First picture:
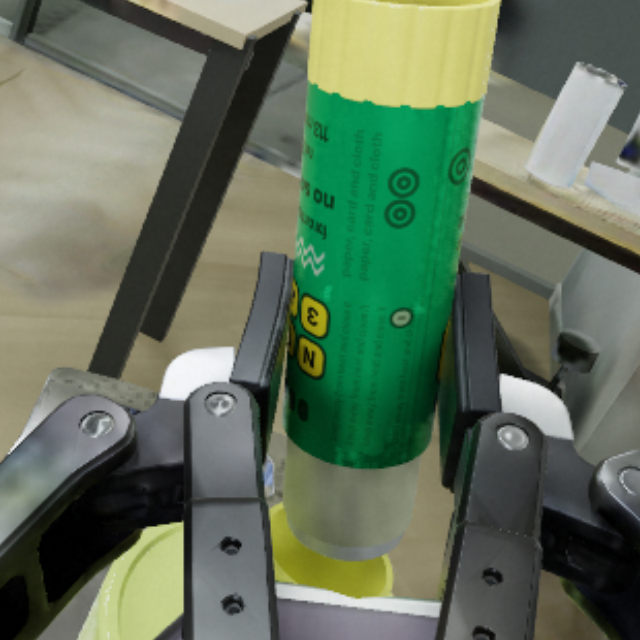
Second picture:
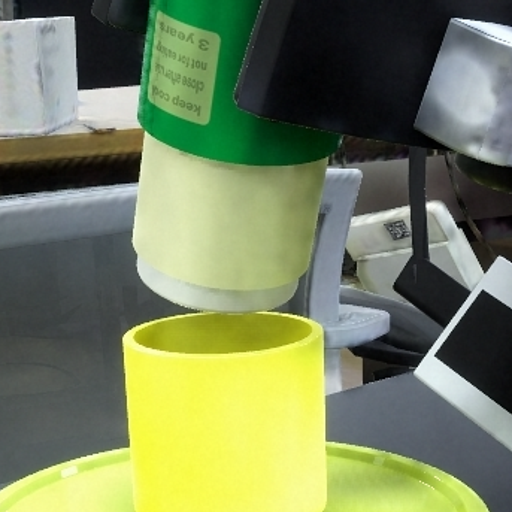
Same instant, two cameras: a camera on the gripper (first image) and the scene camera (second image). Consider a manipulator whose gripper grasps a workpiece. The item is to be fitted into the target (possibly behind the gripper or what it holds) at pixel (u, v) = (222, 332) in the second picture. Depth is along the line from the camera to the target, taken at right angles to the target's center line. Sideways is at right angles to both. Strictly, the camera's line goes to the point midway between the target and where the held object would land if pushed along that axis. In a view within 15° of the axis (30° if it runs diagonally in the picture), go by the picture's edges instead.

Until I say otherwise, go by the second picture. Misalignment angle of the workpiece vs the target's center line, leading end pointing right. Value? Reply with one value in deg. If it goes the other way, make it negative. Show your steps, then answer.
Leading end at [216, 277]
30 mm back along its center line: [244, 91]
If it were straight, that would be at [208, 79]
The difference has a component of 35.2 px right
At about 6.89 px/mm, that's 35.2 / 6.89 = 5.1 mm
Its back end leans asin(5.1 / 30) = 10° that way, so its leading end points left
Final answer: -10
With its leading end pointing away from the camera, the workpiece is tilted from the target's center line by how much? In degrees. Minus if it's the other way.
16
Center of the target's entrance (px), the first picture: [327, 552]
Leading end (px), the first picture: [345, 522]
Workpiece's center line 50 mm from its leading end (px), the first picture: [369, 311]
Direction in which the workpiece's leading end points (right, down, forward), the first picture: [-0.06, 0.90, 0.43]
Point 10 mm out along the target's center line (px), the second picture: [220, 268]
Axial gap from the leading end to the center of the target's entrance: 8.7 mm
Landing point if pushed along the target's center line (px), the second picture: [218, 332]
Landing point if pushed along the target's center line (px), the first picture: [328, 551]
